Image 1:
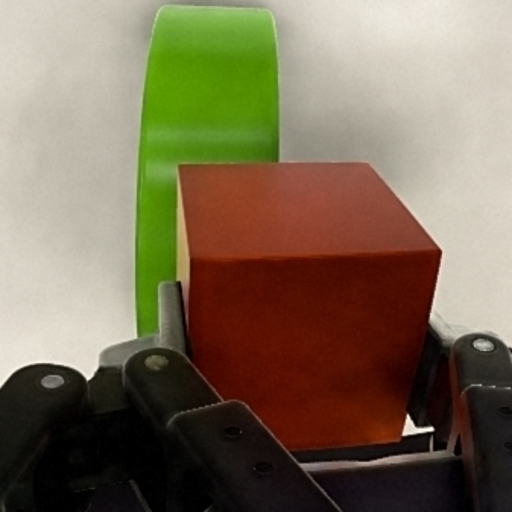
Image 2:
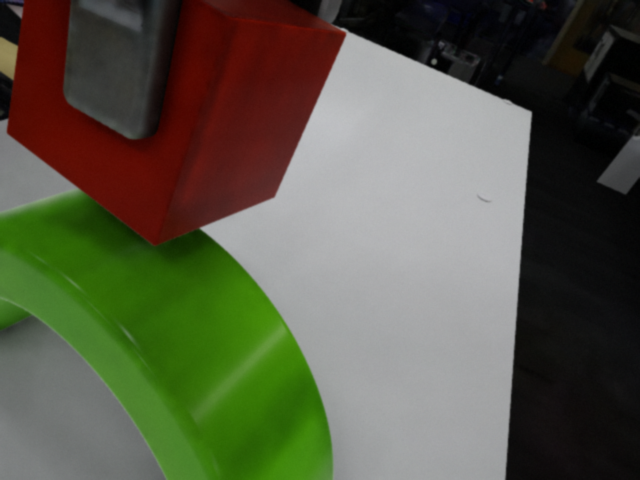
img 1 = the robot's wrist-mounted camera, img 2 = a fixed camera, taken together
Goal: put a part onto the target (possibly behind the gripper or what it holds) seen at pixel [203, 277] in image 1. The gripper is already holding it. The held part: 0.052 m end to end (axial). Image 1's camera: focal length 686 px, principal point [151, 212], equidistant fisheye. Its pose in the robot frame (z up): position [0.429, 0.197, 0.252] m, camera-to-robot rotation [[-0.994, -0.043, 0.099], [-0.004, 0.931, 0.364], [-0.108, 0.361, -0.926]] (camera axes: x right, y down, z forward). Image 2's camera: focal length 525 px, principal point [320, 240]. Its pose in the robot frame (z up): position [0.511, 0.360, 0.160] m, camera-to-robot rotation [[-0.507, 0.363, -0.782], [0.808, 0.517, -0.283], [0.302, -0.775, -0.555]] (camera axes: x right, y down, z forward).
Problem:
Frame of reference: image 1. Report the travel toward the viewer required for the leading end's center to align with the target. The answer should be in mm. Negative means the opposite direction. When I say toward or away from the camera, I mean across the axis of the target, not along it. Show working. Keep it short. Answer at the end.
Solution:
Image 1: leading end at [269, 249], target at [203, 277]
Image 2: leading end at [154, 169], target at [134, 246]
Let g be the gap along the axis, d the offset away from image 1's camera, and s the offset to the right in image 1
s ≈ 18.7 mm
In image 1 it looks -8.9 mm out along the axis: 0.45 g + 0.89 d - 0.09 s = -8.9
In image 2 it looks 21.5 mm out along the axis: 0.77 g - 0.4 d + 0.49 s = 21.5
Solving: g = 9.4 mm, d = -12.8 mm
=> -12.8

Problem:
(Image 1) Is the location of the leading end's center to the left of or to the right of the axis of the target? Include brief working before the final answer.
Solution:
Leading end at [269, 249], target at [203, 277]
Gap along the axis ≈ 9.3 mm
Pushed straight on, it lands at [268, 236]
Its miss has a component of 65.1 px to the right
Scale that way ≈ 3.47 px/mm
Offset = 65.1 / 3.47 = 18.8 mm
=> Right

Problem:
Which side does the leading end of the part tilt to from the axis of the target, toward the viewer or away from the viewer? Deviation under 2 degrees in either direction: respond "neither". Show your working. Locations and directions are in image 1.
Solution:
Leading end at [269, 249]
50 mm back along its center line: [307, 358]
If it were straight, that would be at [281, 349]
The difference has a component of 10.2 px away from the viewer
At about 4.04 px/mm, that's 10.2 / 4.04 = 2.5 mm
Its back end leans asin(2.5 / 50) = 3° that way, so its leading end points toward the viewer
=> Toward

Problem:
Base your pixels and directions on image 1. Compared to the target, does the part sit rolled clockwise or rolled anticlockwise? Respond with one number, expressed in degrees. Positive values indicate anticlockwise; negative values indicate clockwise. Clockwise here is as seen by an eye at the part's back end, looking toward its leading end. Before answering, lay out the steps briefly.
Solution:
Across its leading end, its midline runs from [176, 251] to [358, 247]
Matched to the target, that would run from [176, 250] to [358, 248]
So it's rolled about 1° anticlockwise
=> 1

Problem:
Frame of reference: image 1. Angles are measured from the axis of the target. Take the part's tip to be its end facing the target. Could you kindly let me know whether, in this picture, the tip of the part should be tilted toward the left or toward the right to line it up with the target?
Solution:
The tip should be tilted toward the right.

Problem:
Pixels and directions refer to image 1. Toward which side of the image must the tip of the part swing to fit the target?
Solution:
Right
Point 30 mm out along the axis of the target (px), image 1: [198, 329]
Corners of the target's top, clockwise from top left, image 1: [134, 235], [275, 241], [269, 316], [135, 309]
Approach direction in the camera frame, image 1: [0.11, -0.36, 0.93]
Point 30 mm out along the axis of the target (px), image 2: [149, 140]
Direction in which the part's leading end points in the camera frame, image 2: [-0.39, 0.79, 0.47]
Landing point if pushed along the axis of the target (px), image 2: [150, 197]

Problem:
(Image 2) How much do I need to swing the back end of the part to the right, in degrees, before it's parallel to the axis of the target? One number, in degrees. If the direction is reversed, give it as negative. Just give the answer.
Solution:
-6

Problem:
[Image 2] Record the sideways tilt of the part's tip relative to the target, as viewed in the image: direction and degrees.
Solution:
Left, 6°
